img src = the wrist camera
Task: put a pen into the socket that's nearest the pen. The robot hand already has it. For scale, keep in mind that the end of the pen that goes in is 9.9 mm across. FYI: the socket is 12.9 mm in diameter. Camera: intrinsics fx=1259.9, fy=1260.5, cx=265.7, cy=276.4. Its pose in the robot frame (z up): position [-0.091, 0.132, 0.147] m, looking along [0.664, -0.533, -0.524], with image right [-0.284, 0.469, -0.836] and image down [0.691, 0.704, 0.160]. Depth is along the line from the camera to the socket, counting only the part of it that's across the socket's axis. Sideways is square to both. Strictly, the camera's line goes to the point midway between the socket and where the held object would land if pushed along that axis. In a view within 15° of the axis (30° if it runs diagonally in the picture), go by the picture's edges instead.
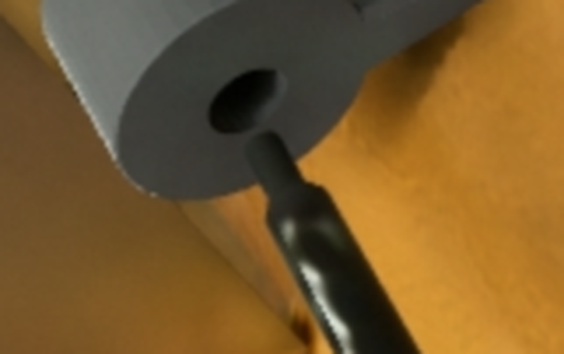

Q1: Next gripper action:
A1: Tilt the pen's tail end 3° to the right and 5° away from the viewer, pivoting on its leading end. Shift the pen 1.7 mm to the right. Then push it straight in.
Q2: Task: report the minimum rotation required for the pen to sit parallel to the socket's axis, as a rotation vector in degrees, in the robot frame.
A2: [-6, 0, -2]
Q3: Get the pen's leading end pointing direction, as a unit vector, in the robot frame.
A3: [-0.03, -0.99, -0.10]
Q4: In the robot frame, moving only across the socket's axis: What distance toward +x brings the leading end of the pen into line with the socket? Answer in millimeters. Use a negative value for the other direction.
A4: -1.1
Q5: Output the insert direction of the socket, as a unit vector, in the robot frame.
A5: [-0.06, -1.00, 0.00]
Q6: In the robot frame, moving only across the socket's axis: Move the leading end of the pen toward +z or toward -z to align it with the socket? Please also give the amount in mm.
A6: -z, 1.3 mm
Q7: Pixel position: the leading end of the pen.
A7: (262, 146)
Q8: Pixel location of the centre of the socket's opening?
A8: (247, 102)
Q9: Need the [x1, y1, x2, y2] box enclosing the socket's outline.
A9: [207, 68, 286, 134]
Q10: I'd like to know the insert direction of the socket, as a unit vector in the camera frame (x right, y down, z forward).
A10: [-0.45, -0.74, 0.49]
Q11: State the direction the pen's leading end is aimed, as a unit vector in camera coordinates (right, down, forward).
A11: [-0.37, -0.74, 0.56]
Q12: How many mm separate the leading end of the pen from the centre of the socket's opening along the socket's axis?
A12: 8.2 mm
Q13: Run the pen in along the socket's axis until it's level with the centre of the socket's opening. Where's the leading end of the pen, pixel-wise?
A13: (237, 108)
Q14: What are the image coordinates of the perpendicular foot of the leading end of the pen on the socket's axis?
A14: (272, 139)
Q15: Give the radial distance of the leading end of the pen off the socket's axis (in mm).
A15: 1.7 mm
